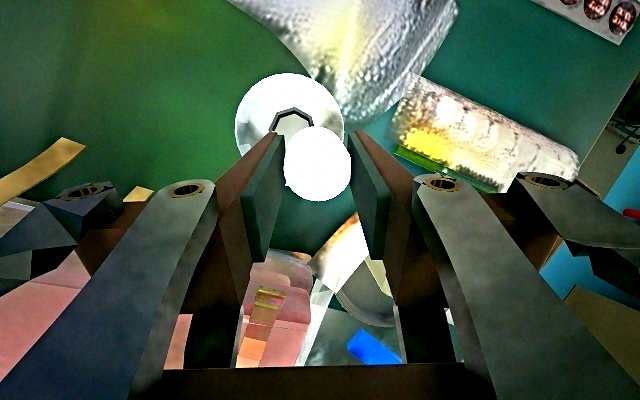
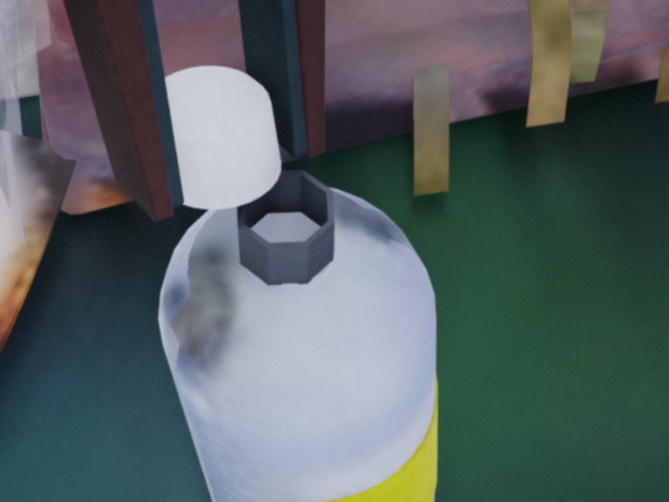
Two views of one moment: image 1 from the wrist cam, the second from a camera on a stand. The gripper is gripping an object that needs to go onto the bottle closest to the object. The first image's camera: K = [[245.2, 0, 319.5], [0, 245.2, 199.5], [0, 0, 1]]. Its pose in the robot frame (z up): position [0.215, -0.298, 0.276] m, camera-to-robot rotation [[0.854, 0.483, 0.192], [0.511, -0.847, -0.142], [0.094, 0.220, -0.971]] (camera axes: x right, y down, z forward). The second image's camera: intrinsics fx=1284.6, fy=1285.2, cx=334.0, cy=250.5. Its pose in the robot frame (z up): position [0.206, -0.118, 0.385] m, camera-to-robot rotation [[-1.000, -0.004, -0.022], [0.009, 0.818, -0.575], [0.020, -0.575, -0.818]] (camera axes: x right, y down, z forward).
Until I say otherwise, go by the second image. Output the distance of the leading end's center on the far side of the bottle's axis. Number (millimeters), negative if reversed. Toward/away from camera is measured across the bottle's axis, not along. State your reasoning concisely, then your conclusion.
Leading end at (218, 168), bottle at (285, 207)
Gap along the axis ≈ 8.3 mm
Pushed straight on, it lands at (220, 191)
Its miss has a component of 19.4 px away from the camera
Scale that way ≈ 3.49 px/mm
Offset = 19.4 / 3.49 = 5.6 mm
So: 5.6
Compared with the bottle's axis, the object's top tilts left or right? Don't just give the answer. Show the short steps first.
Leading end at (218, 168)
10 mm back along its center line: (214, 132)
If it were straight, that would be at (216, 139)
The difference has a component of 1.3 px left
At about 4.61 px/mm, that's 1.3 / 4.61 = 0.3 mm
Its top leans asin(0.3 / 10) = 2° that way, so its leading end points right
So: Left
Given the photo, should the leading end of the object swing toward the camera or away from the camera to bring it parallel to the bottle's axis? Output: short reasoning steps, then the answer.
Leading end at (218, 168)
10 mm back along its center line: (214, 132)
If it were straight, that would be at (216, 139)
The difference has a component of 7.4 px away from the camera
At about 3.52 px/mm, that's 7.4 / 3.52 = 2.1 mm
Its top leans asin(2.1 / 10) = 12° that way, so its leading end points toward the camera
So: Away
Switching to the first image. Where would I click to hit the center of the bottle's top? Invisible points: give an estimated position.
(292, 132)
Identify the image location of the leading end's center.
(315, 157)
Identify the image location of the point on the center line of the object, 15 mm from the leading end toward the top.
(315, 166)
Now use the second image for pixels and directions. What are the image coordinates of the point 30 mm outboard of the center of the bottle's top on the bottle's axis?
(284, 120)
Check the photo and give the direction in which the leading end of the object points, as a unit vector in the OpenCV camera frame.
[0.03, 0.73, 0.68]
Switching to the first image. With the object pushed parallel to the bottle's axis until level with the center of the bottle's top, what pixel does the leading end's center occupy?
(314, 156)
